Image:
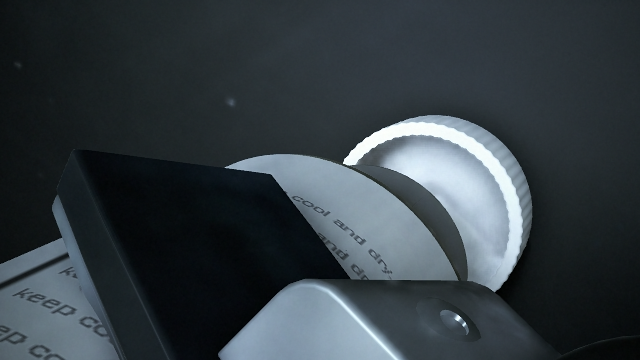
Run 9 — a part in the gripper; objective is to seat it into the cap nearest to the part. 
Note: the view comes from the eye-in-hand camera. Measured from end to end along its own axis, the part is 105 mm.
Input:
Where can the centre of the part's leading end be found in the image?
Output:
(369, 261)
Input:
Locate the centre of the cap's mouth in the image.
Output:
(420, 221)
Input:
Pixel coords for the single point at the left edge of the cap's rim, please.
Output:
(337, 213)
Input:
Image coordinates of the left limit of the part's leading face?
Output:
(281, 249)
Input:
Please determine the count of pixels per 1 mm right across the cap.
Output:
4.9
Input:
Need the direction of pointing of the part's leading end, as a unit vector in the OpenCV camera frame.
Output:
[0.42, -0.24, 0.87]
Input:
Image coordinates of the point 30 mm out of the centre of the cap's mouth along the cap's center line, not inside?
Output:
(369, 264)
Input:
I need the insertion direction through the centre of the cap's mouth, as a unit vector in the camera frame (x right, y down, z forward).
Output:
[0.39, -0.18, 0.90]
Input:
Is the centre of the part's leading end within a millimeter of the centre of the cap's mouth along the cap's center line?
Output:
No
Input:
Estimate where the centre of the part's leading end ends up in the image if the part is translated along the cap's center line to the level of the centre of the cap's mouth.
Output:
(404, 232)
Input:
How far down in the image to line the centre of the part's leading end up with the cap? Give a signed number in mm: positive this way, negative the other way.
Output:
-2.4
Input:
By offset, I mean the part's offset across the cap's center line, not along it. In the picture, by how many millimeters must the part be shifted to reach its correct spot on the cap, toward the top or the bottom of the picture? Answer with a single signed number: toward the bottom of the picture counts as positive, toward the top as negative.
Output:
-2.4 mm
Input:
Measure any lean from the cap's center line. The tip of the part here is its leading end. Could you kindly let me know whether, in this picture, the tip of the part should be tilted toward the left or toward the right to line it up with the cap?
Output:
The tip should be tilted toward the left.
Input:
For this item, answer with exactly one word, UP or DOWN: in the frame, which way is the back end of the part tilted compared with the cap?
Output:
DOWN
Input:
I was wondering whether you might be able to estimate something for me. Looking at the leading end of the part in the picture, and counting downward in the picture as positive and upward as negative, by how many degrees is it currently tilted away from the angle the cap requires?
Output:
-4°
